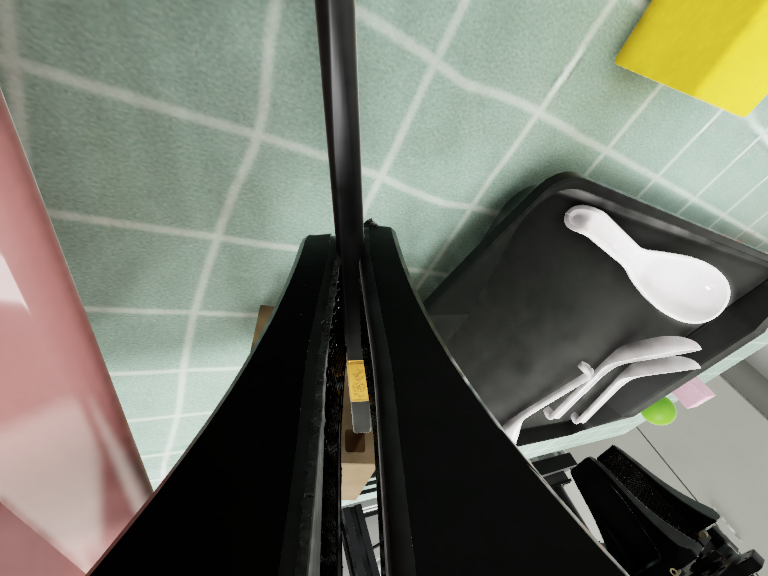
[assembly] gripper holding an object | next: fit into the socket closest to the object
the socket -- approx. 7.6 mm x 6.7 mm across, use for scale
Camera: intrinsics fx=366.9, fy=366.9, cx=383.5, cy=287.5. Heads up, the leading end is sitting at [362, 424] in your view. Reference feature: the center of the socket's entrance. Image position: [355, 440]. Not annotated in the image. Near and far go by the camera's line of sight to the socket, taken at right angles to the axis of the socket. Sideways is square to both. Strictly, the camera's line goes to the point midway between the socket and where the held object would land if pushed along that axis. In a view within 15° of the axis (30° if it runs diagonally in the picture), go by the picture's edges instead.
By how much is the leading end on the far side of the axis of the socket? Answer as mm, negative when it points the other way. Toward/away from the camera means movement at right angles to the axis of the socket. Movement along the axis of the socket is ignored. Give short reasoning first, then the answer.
Leading end at [362, 424], socket at [355, 440]
Gap along the axis ≈ 9.9 mm
Pushed straight in, it lands at [355, 438]
Its miss has a component of 1.9 px farther from the camera
Scale that way ≈ 2.88 px/mm
Offset = 1.9 / 2.88 = 0.7 mm
Answer: +0.7
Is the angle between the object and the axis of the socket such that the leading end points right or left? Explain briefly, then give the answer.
Leading end at [362, 424]
50 mm back along its center line: [354, 309]
If it were straight, that would be at [413, 318]
The difference has a component of 56.0 px left
At about 4.41 px/mm, that's 56.0 / 4.41 = 12.7 mm
Its tail end leans asin(12.7 / 50) = 15° that way, so its leading end points right
Answer: Right
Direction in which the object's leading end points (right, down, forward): [-0.01, 0.76, 0.65]
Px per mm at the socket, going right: 3.1
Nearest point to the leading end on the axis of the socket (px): [362, 426]
